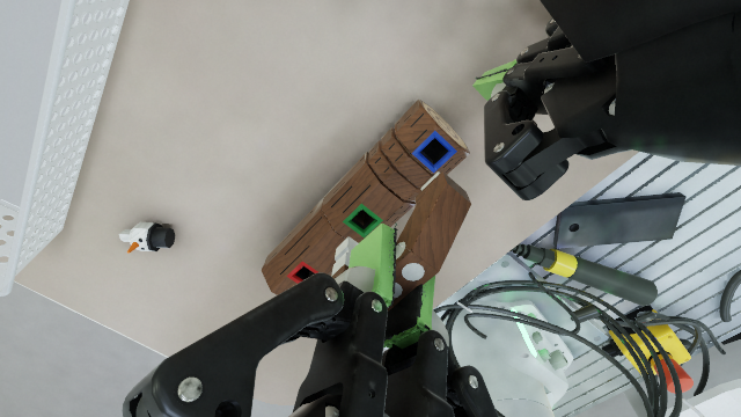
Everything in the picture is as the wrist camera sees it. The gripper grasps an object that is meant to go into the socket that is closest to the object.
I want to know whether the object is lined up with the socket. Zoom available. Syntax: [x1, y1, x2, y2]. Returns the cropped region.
[290, 170, 420, 300]
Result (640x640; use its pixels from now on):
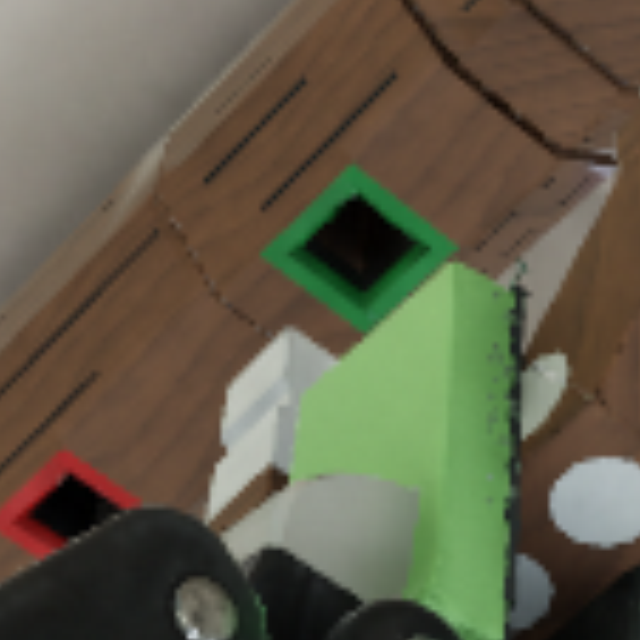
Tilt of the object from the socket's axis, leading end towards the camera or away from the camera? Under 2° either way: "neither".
neither
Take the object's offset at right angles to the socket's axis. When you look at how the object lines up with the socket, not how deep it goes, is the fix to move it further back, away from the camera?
Yes
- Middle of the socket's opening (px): (359, 251)
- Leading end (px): (297, 367)
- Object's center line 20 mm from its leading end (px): (285, 468)
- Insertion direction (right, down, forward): [0.03, -0.50, 0.87]
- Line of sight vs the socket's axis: 32°
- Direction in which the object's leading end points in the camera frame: [0.02, -0.49, 0.87]
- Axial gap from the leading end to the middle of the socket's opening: 43.0 mm
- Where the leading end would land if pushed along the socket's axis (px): (318, 194)
